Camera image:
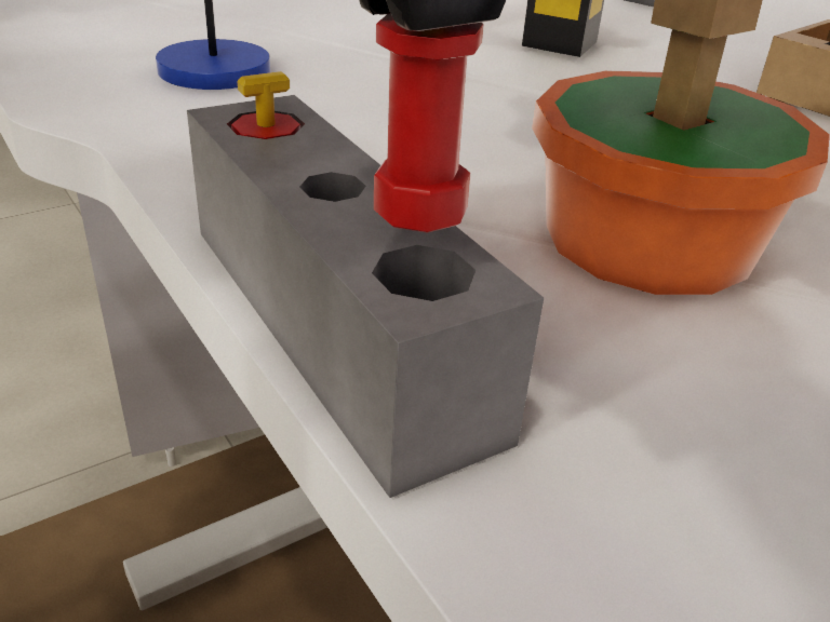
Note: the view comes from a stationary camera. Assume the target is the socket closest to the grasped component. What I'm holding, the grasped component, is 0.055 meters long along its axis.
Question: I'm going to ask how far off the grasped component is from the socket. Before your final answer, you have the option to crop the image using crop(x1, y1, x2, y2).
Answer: crop(250, 0, 610, 360)
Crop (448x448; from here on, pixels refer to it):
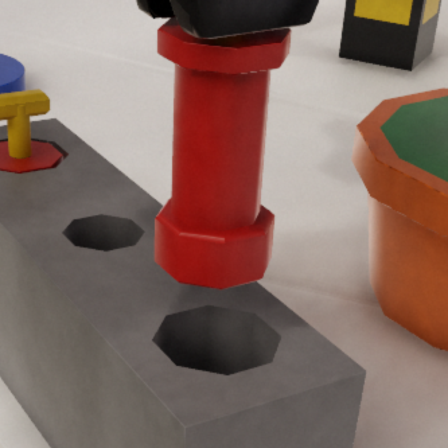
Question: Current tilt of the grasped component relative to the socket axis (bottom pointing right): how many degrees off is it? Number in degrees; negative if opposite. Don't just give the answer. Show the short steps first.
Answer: Bottom at (213, 264)
30 mm back along its center line: (221, 93)
If it were straight, that would be at (224, 93)
The difference has a component of 2.5 px left
At about 6.38 px/mm, that's 2.5 / 6.38 = 0.4 mm
Its top leans asin(0.4 / 30) = 1° that way, so its bottom points right
Final answer: 1
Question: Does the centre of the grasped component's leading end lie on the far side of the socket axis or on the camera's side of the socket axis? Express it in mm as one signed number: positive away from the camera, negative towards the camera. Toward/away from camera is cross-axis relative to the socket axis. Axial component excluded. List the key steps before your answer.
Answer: Bottom at (213, 264), socket at (217, 338)
Gap along the axis ≈ 11.9 mm
Pushed straight in, it lands at (209, 322)
Its miss has a component of 15.0 px away from the camera
Scale that way ≈ 2.93 px/mm
Offset = 15.0 / 2.93 = 5.1 mm
Final answer: 5.1
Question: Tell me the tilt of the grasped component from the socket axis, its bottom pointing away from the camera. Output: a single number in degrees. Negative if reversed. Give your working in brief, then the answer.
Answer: Bottom at (213, 264)
30 mm back along its center line: (221, 93)
If it were straight, that would be at (224, 93)
The difference has a component of 0.3 px away from the camera
At about 2.09 px/mm, that's 0.3 / 2.09 = 0.1 mm
Its top leans asin(0.1 / 30) = 0° that way
Final answer: 0
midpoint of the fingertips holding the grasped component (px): (230, 9)
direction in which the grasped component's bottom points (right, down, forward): [-0.04, 0.82, 0.57]
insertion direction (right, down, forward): [-0.05, 0.82, 0.57]
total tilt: 1 degree
